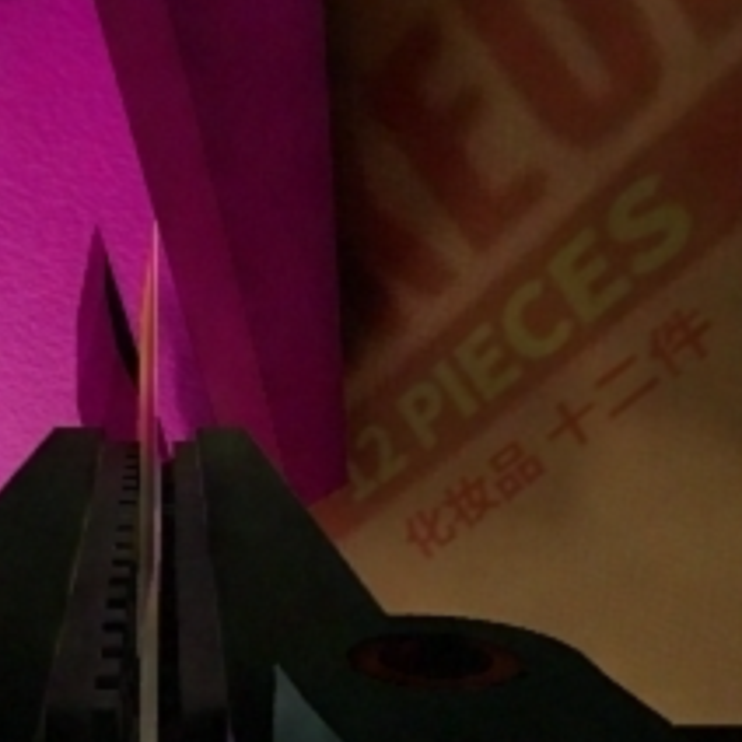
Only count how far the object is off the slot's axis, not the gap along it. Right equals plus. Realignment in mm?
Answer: -6 mm

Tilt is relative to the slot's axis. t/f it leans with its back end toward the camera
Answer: false

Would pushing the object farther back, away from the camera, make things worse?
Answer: No

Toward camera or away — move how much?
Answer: 6 mm away from the camera.

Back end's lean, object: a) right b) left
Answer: a

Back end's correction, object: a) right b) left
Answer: b
